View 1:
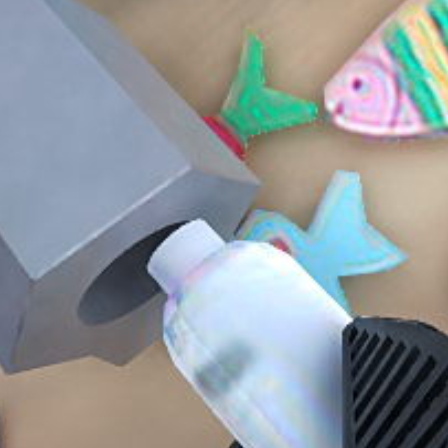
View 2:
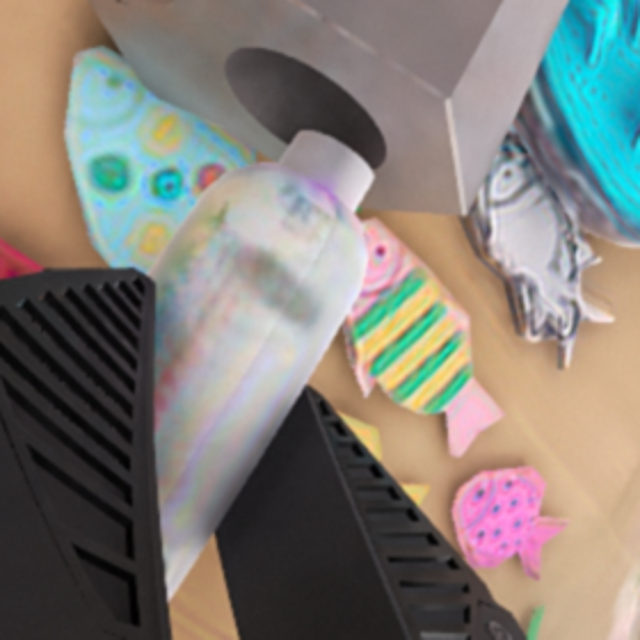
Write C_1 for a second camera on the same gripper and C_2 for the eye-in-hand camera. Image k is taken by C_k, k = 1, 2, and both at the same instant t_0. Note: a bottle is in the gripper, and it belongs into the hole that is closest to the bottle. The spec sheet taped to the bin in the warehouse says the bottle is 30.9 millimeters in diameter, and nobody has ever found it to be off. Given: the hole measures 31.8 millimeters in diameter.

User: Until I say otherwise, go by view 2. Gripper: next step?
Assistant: Tilt the bottle's back end 2.8° toward the camera, pivoting on its leading end. Shift the bottle 8.8 mm left and 4.8 mm toward the camera. Then push it straight in.
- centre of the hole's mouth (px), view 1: (143, 274)
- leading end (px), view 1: (177, 246)
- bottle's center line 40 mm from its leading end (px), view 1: (312, 396)
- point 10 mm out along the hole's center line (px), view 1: (171, 310)
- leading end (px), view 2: (335, 157)
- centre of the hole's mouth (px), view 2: (302, 113)
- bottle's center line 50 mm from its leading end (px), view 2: (177, 405)
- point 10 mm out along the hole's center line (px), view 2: (271, 159)
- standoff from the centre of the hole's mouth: 1.5 mm
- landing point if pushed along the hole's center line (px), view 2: (339, 151)
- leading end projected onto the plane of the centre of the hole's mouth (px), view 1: (172, 241)
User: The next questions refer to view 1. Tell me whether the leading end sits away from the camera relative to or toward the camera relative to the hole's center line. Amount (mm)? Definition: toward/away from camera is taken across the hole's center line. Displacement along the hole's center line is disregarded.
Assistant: toward, 4.2 mm
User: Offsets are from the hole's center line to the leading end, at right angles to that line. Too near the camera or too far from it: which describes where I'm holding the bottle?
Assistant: Too near the camera.
